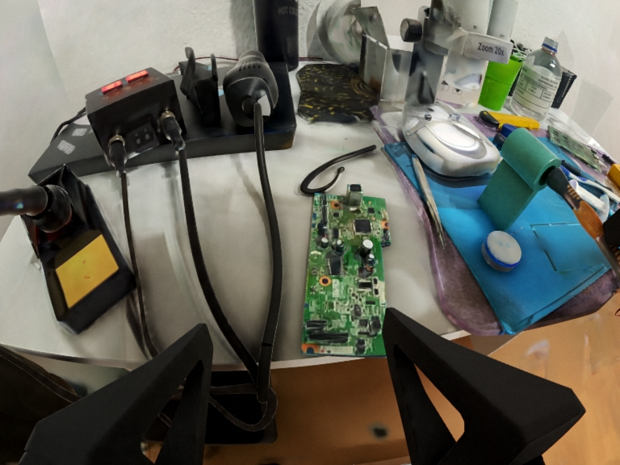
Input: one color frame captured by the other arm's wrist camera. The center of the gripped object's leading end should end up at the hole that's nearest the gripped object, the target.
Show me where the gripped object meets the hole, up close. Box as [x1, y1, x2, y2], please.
[520, 140, 620, 240]
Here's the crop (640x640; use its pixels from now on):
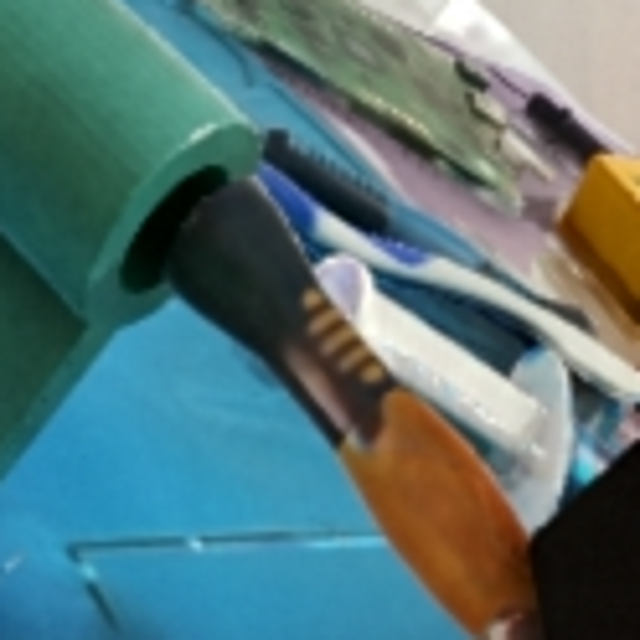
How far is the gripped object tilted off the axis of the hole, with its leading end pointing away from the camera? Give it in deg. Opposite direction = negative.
-1
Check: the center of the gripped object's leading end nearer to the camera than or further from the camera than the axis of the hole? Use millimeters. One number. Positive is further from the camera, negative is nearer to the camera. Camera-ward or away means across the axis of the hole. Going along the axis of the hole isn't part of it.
-1.6
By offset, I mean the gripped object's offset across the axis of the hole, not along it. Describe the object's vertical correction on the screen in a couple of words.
Move it down
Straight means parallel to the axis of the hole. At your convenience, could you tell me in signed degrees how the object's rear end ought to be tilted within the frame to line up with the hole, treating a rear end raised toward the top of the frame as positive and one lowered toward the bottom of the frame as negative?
+2°
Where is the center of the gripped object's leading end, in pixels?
(202, 222)
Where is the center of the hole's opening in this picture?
(175, 230)
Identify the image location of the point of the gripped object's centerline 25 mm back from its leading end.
(329, 369)
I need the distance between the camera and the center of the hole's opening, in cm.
25.8 cm
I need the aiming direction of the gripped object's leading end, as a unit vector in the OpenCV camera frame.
[-0.25, -0.76, 0.60]
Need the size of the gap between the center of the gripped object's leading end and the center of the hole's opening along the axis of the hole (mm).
2.7
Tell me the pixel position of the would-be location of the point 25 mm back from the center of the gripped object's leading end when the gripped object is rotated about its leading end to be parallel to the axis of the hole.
(333, 364)
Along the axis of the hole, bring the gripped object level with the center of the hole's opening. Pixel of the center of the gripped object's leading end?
(188, 207)
